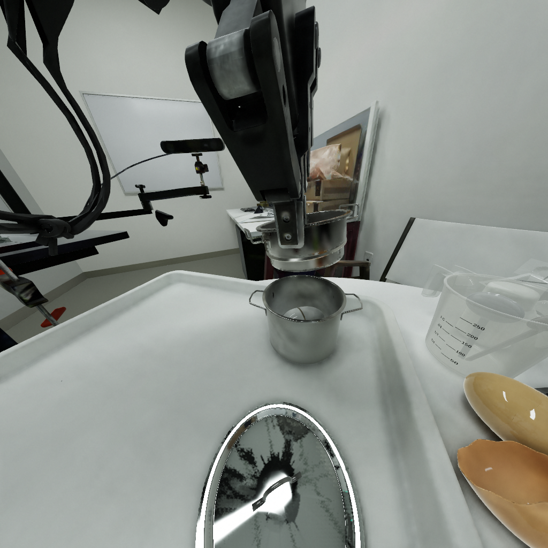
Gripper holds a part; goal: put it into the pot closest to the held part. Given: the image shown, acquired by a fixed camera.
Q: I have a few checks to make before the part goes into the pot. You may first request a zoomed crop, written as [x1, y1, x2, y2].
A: [220, 200, 370, 350]
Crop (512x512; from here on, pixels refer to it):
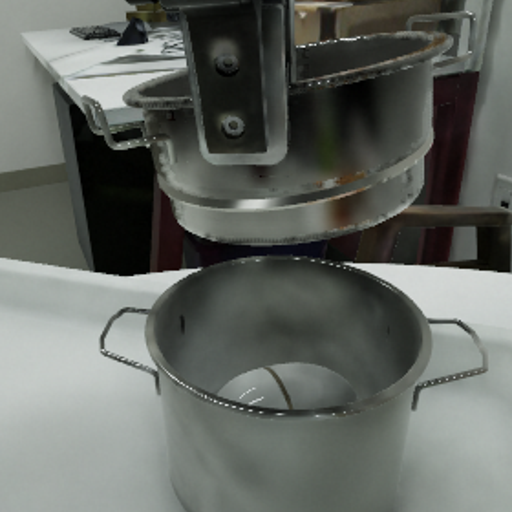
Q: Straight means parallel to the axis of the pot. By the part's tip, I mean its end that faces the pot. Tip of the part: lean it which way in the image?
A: Left
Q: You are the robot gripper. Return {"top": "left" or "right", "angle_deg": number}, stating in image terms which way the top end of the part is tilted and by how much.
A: {"top": "left", "angle_deg": 7}
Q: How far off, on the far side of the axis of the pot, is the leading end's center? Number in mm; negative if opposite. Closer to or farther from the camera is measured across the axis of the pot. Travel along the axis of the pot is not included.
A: 18
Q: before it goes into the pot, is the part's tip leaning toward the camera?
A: yes
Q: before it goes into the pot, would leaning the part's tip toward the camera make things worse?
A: yes
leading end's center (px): (293, 198)
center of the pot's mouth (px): (282, 317)
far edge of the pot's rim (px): (284, 257)
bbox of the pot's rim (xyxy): [154, 258, 422, 408]
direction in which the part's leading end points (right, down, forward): [0.19, 0.90, 0.40]
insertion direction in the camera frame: [0.06, 0.89, 0.45]
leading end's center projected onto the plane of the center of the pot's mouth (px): (290, 291)
